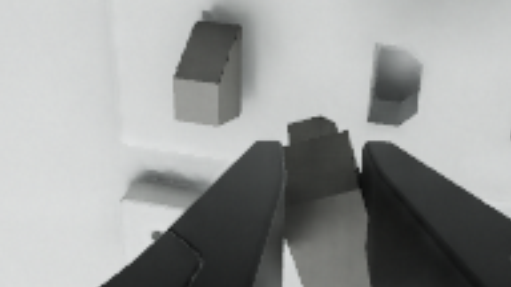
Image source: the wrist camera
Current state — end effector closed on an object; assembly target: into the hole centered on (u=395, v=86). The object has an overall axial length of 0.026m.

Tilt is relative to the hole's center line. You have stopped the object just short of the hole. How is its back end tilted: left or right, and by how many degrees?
Right, 14°
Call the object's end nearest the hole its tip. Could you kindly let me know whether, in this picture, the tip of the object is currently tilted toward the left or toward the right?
The tip is tilted toward the left.
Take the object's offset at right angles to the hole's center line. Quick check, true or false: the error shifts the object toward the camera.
False
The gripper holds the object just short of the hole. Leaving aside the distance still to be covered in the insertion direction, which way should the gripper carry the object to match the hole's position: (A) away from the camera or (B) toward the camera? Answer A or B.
B
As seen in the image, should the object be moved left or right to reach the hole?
Right
